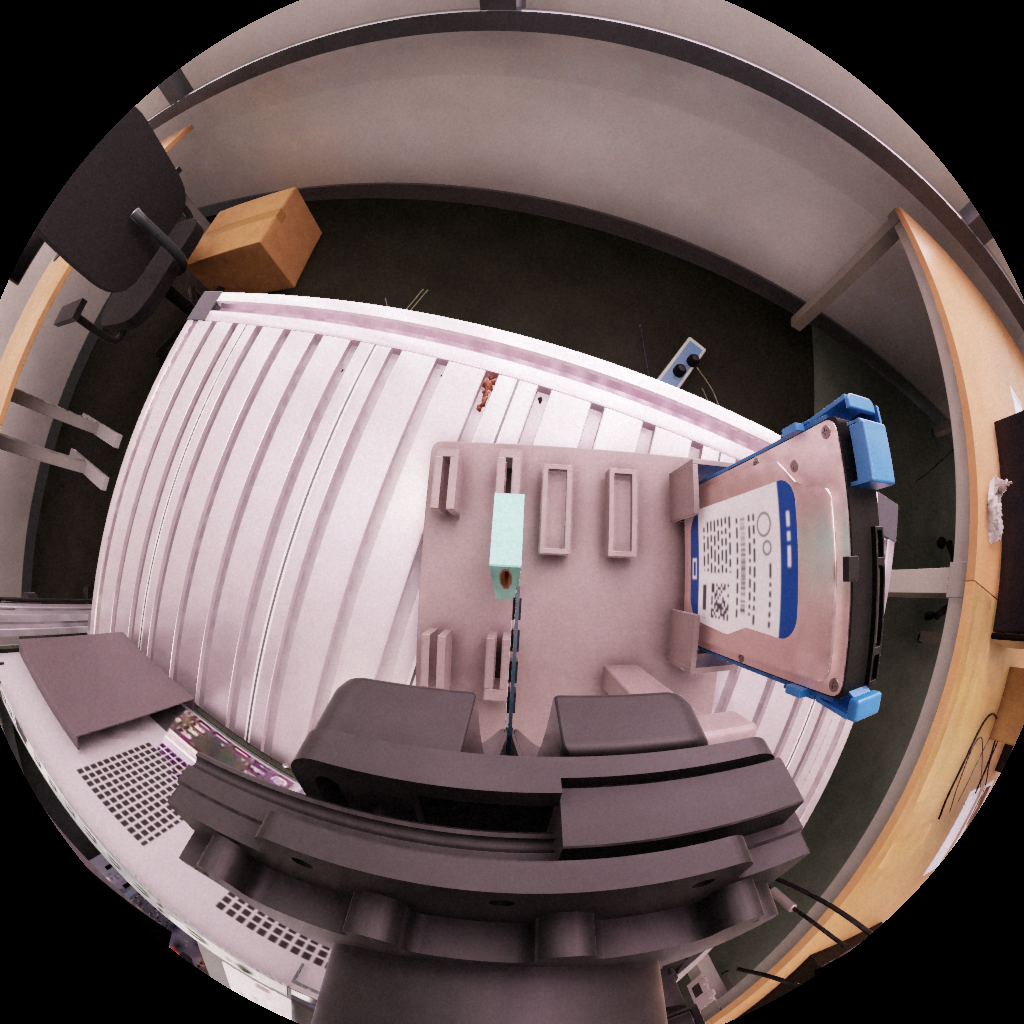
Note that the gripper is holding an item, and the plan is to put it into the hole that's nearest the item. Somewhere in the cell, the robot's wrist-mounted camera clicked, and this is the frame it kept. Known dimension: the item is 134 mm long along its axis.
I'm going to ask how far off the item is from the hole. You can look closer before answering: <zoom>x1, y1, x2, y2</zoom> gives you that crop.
<zoom>390, 540, 650, 800</zoom>
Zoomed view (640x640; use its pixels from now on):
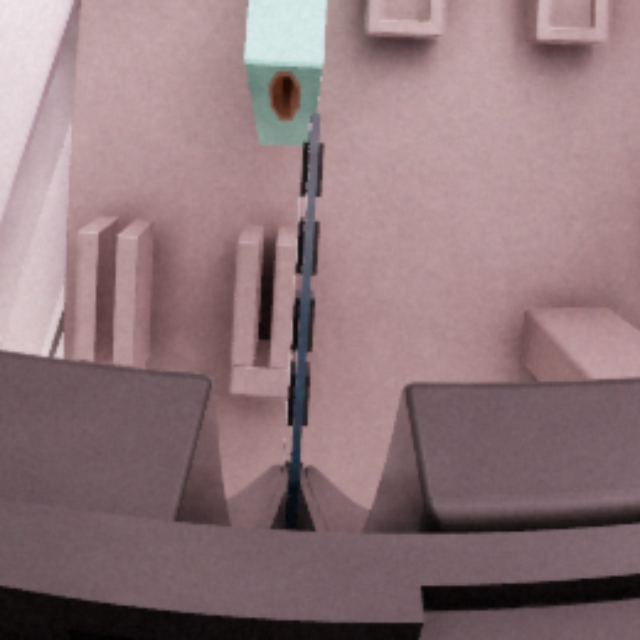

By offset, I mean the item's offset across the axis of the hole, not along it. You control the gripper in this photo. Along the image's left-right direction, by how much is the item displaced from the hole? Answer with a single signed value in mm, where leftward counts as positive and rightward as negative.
-5 mm

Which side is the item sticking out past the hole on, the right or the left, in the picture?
right

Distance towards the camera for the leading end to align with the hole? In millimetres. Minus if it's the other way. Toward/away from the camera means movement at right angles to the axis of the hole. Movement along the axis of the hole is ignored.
1

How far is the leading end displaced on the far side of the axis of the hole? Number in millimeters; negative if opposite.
1

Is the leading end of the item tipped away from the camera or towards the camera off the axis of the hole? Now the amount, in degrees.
towards, 8°

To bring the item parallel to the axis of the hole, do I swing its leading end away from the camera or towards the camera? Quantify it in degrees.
away, 8°

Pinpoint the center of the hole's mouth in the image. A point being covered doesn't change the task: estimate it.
(285, 99)

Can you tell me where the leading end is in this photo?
(314, 119)

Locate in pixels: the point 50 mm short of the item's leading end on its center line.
(298, 402)

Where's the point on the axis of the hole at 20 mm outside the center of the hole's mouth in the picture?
(278, 213)

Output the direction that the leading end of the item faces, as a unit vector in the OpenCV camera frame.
[0.06, -0.97, 0.26]

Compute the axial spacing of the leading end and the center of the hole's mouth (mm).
3 mm

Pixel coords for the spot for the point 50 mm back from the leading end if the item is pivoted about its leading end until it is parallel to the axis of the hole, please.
(299, 409)

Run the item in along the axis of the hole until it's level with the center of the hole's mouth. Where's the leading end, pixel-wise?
(315, 101)
